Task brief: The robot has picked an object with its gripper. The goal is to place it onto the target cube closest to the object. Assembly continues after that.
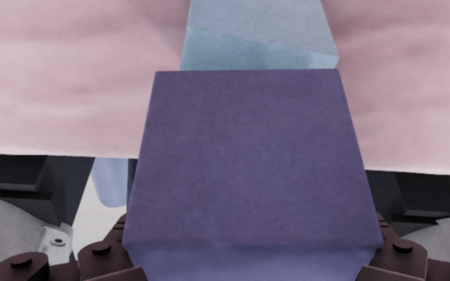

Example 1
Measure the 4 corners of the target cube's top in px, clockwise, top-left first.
[186, 26], [341, 57], [291, 155], [167, 137]
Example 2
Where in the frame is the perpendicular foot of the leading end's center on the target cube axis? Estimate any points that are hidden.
[248, 128]
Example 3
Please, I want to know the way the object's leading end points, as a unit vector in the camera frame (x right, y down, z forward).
[0.00, -0.73, 0.69]
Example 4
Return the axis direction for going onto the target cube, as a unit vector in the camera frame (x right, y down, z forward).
[-0.01, -0.68, 0.73]
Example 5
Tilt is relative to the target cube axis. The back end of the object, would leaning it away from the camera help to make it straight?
No
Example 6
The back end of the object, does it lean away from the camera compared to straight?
Yes
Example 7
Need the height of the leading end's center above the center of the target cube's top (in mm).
18.7
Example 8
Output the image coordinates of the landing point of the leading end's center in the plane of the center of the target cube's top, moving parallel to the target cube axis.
[246, 100]
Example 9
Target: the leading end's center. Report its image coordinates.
[247, 128]
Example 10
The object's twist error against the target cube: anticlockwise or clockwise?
The twist error is anticlockwise.
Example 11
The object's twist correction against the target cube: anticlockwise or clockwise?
The twist correction is clockwise.
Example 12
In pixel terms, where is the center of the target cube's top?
[246, 100]
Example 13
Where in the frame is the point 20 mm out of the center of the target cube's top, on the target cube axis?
[248, 130]
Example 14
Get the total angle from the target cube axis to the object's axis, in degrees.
3.7
